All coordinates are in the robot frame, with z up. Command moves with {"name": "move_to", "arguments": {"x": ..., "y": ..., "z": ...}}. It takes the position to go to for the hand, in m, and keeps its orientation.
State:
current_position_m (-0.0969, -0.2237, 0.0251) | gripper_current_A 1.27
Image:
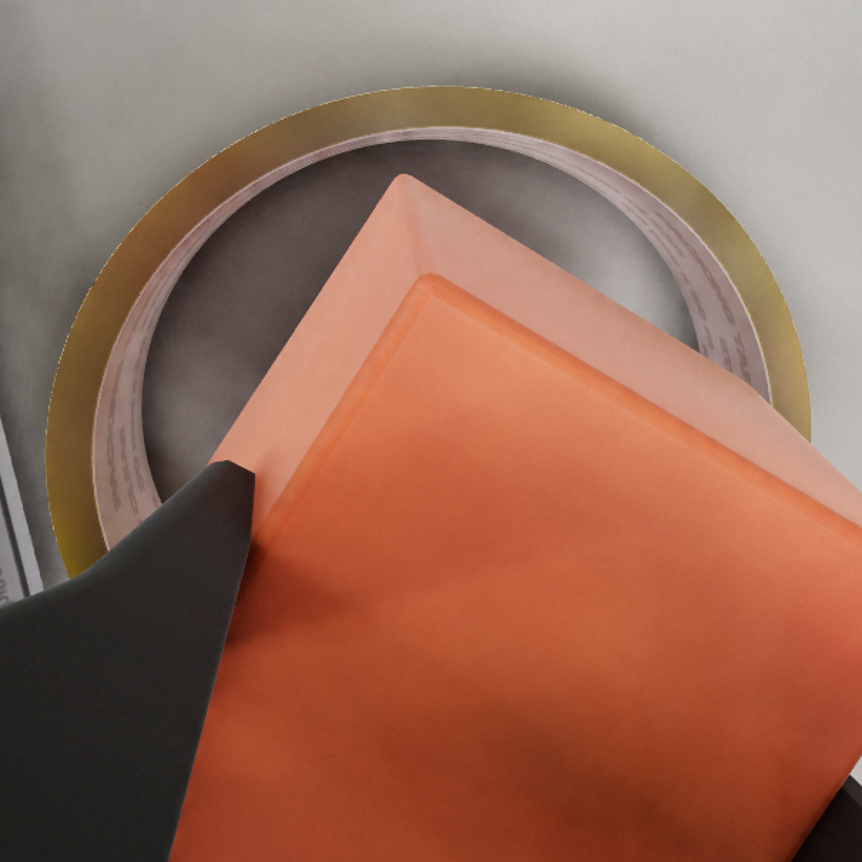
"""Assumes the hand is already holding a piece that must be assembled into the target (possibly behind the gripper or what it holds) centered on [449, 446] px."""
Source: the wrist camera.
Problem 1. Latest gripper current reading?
1.27 A
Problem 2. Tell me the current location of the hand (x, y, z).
(-0.0969, -0.2237, 0.0251)
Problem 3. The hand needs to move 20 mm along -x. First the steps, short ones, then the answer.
Now at (-0.0969, -0.2237, 0.0251)
Move by (-0.0200, 0.0000, 0.0000)
x: -0.0969 - 0.0200 = -0.1169
y: -0.2237 + 0.0000 = -0.2237
z: 0.0251 + 0.0000 = 0.0251
=> {"name": "move_to", "arguments": {"x": -0.1169, "y": -0.2237, "z": 0.0251}}
